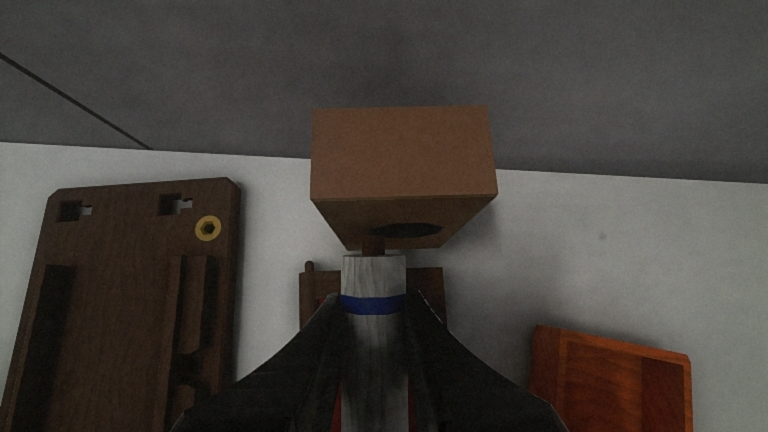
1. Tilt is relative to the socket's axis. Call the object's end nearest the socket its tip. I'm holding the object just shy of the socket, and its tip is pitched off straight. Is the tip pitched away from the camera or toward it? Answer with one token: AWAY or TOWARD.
TOWARD

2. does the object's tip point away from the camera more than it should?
no

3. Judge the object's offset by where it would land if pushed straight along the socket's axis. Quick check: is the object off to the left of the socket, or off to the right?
It's off to the left.

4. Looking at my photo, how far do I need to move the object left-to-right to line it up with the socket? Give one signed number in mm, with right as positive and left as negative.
+13.1 mm

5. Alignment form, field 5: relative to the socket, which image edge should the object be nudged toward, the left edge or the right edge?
Right edge

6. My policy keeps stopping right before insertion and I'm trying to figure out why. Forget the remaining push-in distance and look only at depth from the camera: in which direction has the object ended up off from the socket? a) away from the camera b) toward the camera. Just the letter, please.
b

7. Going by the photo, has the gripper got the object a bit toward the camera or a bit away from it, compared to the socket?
A bit toward the camera, 3.3 mm.

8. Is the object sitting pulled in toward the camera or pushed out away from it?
Pulled in toward the camera, 3.3 mm.
